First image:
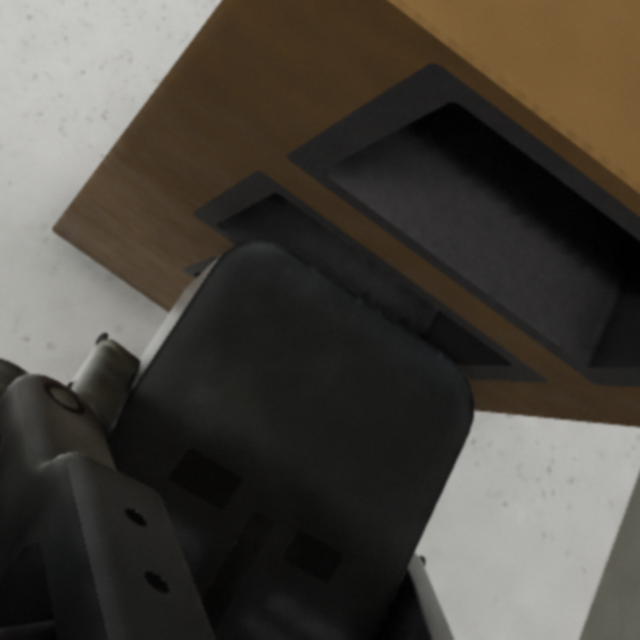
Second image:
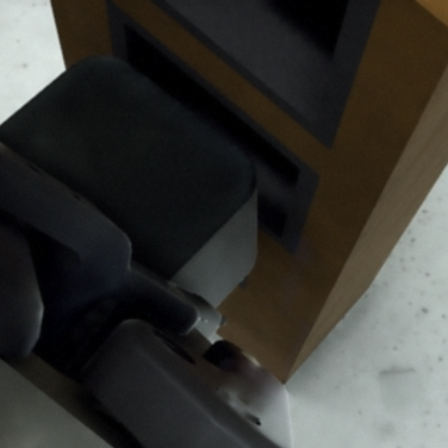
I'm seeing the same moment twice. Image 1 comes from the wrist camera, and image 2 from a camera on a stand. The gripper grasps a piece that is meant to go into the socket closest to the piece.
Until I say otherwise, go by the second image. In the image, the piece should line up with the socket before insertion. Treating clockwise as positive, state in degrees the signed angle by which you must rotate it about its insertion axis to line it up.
+5°
